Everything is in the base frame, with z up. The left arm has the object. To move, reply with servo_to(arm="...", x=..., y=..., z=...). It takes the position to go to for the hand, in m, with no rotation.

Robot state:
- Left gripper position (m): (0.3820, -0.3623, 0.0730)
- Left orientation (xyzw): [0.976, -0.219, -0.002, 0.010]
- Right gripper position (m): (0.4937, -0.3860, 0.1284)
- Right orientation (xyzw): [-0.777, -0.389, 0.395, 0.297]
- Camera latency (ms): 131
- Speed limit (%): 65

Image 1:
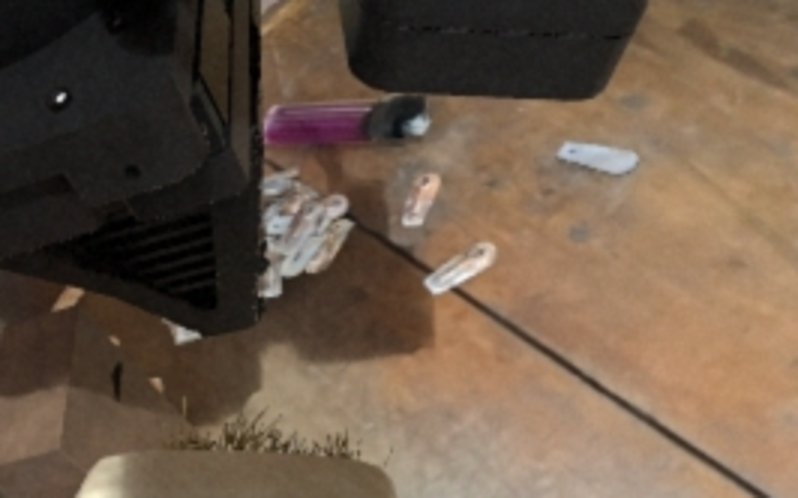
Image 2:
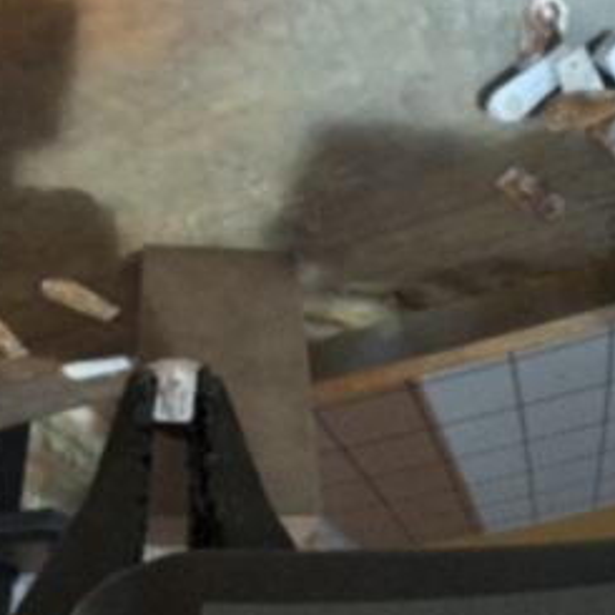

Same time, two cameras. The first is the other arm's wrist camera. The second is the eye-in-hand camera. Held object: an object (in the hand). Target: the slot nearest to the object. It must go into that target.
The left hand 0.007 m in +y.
servo_to(arm="left", x=0.3820, y=-0.3553, z=0.0730)
